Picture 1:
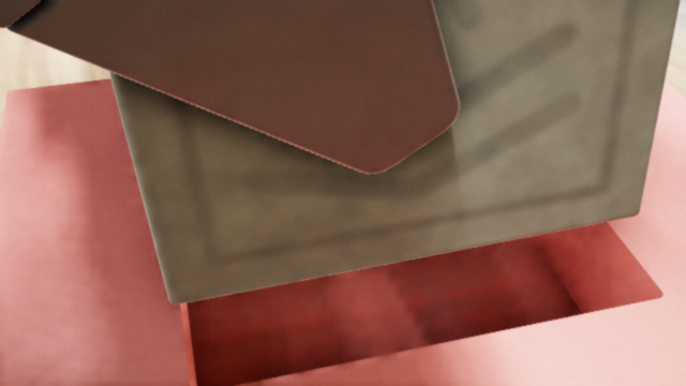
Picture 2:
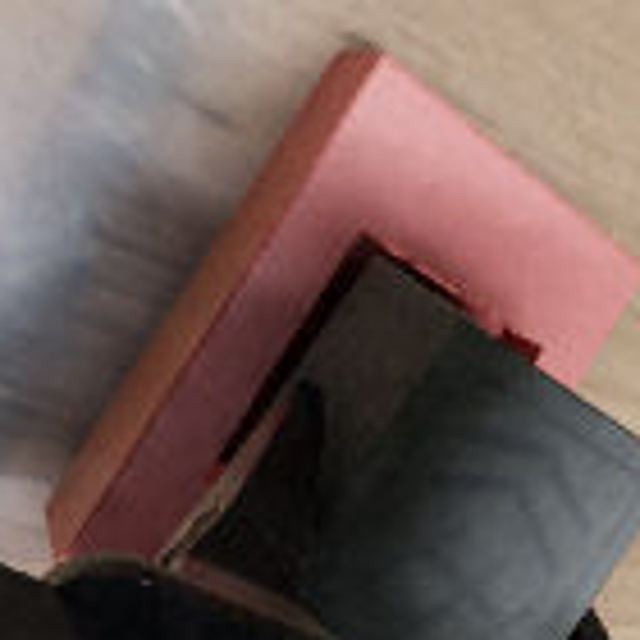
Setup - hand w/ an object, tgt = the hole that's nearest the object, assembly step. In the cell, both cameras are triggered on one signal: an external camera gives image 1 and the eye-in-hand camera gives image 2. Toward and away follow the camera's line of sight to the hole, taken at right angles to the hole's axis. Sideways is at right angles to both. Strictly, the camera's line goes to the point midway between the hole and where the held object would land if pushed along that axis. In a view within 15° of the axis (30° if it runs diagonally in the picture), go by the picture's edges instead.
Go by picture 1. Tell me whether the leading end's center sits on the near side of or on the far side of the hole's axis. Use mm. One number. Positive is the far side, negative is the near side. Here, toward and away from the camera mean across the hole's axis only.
0.1

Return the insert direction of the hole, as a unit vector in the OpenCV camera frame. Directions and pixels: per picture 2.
[-0.51, -0.25, 0.82]

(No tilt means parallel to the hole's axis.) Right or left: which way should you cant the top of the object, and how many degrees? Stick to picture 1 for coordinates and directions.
Right, 5 degrees

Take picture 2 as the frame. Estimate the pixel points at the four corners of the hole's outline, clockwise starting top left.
(362, 226), (544, 348), (411, 565), (201, 481)

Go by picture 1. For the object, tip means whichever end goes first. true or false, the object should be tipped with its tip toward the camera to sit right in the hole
false

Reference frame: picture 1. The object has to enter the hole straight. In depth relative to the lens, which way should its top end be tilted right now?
Toward the lens

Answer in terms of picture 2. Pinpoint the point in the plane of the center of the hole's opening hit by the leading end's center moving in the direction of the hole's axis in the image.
(380, 415)

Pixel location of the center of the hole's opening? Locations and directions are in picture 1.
(377, 194)

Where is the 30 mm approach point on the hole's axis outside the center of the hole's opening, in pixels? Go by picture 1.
(387, 8)

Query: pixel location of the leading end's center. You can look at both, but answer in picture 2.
(395, 428)

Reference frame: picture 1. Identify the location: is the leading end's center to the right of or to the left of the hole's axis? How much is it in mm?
left, 2.3 mm

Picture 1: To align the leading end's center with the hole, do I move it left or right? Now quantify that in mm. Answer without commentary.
right, 2.3 mm

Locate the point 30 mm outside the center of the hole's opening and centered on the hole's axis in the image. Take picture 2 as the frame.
(451, 462)

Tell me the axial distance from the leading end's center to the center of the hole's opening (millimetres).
7.7 mm

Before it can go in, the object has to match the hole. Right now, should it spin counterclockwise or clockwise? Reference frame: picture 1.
counterclockwise

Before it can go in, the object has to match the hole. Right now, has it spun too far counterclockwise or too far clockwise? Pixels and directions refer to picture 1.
clockwise

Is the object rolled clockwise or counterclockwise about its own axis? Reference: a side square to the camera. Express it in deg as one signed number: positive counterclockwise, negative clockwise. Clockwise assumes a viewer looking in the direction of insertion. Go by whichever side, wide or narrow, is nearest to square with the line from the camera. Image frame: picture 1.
12

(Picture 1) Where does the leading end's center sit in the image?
(363, 152)

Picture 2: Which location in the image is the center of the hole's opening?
(388, 408)

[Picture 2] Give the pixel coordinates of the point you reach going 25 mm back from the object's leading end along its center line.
(432, 474)

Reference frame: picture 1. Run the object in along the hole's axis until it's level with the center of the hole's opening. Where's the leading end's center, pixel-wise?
(361, 193)
